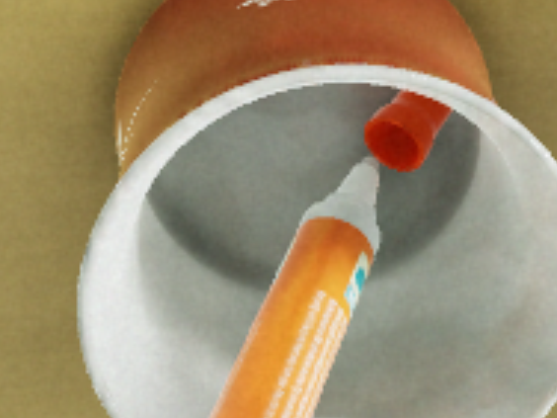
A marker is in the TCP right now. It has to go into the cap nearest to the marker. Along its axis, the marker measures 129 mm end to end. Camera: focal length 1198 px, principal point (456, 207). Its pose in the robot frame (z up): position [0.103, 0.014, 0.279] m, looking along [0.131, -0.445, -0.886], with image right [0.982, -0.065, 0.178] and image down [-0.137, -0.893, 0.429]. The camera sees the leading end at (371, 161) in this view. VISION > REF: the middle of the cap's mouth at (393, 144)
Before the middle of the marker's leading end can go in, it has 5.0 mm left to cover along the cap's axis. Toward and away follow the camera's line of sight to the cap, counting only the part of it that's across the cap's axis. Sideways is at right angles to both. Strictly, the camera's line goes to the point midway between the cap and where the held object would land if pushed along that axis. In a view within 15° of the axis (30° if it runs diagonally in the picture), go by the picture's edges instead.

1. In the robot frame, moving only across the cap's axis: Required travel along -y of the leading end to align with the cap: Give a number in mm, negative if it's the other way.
-1.2
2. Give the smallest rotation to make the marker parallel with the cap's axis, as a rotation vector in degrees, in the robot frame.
[5, -14, -1]
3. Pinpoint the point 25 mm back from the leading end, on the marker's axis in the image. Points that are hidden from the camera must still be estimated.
(341, 231)
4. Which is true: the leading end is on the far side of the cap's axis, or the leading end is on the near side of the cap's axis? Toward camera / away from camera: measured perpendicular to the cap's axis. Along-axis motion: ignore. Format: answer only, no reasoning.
far side
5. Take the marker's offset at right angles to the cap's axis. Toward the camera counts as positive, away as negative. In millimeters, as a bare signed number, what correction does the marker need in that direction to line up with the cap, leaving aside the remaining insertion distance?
3.1
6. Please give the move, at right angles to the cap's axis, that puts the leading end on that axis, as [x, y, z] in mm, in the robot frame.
[2.4, 1.2, 2.2]
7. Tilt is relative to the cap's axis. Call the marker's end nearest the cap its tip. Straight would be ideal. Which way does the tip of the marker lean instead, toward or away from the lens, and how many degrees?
Away from the lens, 12°
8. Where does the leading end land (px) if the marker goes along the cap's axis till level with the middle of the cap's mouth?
(382, 147)
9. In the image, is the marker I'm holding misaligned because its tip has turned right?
No
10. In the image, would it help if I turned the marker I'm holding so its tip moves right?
Yes
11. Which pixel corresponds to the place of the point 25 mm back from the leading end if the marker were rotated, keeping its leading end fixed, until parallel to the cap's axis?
(315, 234)
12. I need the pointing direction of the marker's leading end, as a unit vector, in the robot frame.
[0.38, 0.19, -0.90]
